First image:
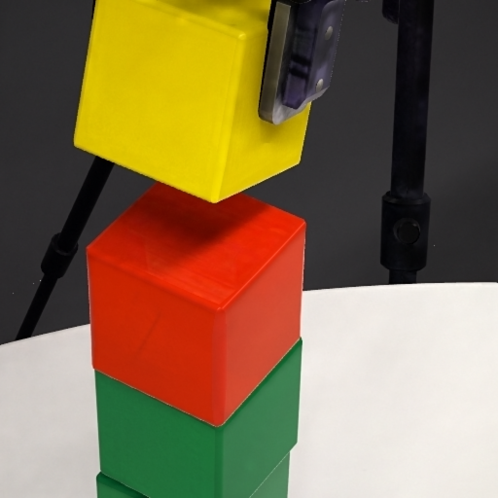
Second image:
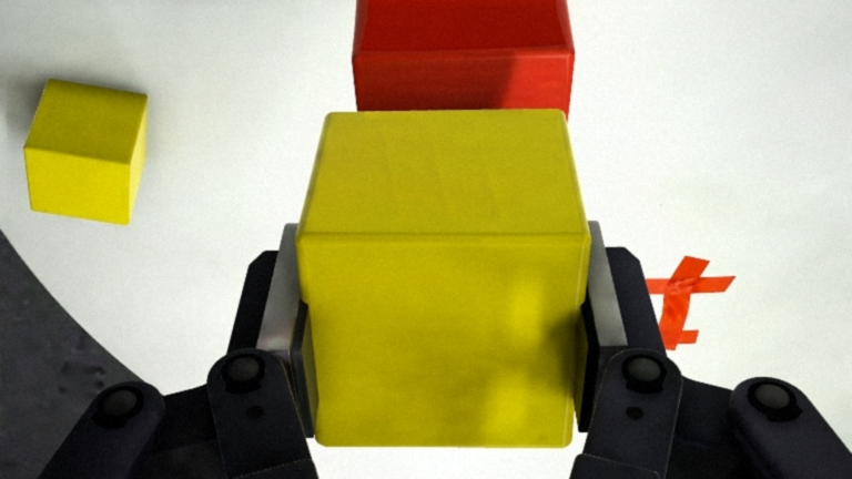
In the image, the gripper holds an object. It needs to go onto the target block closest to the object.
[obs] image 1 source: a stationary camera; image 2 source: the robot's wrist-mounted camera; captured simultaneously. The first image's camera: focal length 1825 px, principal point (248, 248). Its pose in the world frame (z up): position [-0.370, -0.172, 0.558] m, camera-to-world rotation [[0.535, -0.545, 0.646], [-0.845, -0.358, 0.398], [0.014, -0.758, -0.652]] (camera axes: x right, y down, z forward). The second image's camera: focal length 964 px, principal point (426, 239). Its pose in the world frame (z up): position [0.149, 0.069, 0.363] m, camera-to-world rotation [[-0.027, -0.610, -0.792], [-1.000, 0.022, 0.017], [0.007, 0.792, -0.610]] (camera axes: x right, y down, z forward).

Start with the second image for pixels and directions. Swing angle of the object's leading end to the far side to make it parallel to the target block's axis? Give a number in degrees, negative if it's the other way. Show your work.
If it were straight, the object would be seen about 51° from end-on
It's seen about 32° from end-on
Its rear end leans 51 - 32 = 19° to the near side, so its leading end points to the far side
Answer: -19
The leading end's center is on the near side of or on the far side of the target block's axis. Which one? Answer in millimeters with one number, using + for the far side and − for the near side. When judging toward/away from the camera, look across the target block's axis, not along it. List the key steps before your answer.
The second image: leading end at (444, 209), target block at (462, 132)
The first image: leading end at (187, 155), target block at (196, 232)
Let g be the gap along the axis, d the offset away from the second image's camera, and s the offset to the right in the second image
s ≈ -4.7 mm
In the second image it looks 16.8 mm out along the axis: 0.72 g + 0.69 d + 0.01 s = 16.8
In the first image it looks 22.6 mm out along the axis: 0.76 g - 0.54 d - 0.35 s = 22.6
Solving: g = 25.8 mm, d = -2.5 mm
Answer: -2.5
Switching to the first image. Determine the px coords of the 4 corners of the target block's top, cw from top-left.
(82, 246), (174, 162), (309, 217), (222, 308)
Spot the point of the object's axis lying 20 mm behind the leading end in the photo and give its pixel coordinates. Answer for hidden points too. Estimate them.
(199, 92)
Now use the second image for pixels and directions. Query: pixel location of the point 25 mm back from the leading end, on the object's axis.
(445, 275)
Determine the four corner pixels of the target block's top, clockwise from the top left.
(349, 57), (576, 52), (558, 196), (366, 200)
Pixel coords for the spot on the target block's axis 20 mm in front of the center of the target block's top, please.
(465, 196)
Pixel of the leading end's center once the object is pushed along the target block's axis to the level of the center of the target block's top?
(442, 126)
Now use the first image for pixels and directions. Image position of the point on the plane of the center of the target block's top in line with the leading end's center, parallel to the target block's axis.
(188, 222)
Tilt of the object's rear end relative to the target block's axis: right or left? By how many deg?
10° right
